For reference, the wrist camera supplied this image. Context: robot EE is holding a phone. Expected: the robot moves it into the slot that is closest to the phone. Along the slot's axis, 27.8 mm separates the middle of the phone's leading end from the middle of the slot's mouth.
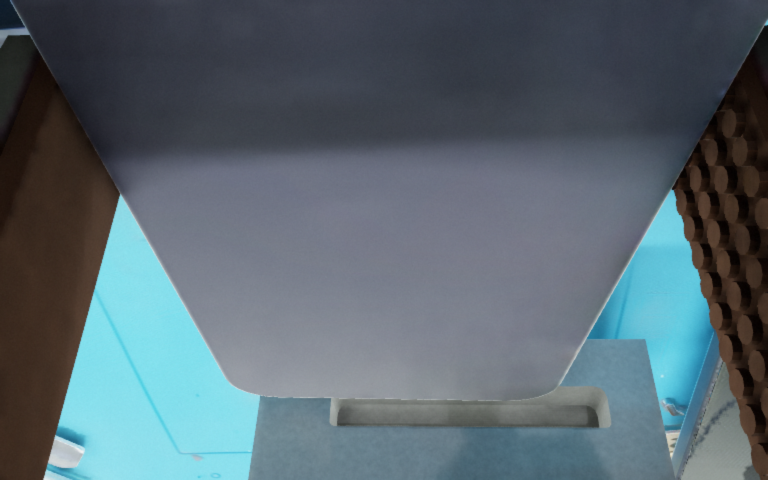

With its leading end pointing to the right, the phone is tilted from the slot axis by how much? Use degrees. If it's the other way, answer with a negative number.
-3.2
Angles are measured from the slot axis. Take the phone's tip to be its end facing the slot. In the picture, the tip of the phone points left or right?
left
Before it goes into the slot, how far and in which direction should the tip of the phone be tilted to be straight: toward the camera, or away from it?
2.1° toward the camera
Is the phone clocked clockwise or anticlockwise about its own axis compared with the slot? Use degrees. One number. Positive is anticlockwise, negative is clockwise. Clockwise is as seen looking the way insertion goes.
0.5
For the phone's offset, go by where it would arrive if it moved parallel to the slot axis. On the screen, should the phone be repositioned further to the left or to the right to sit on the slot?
It should be repositioned further to the right.
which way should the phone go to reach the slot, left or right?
right
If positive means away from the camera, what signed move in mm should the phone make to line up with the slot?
+4.4 mm
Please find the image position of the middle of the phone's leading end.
x=392, y=380
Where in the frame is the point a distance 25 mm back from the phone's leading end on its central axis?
x=392, y=335
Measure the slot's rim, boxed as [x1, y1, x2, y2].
[328, 386, 612, 427]
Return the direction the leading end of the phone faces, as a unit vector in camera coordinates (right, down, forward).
[0.02, 0.55, 0.84]
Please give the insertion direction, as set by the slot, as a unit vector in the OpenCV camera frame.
[0.07, 0.58, 0.81]
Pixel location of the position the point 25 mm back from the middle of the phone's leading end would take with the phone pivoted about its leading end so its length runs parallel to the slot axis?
x=385, y=331
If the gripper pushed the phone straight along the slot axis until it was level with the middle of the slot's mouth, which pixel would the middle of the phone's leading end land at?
x=399, y=422
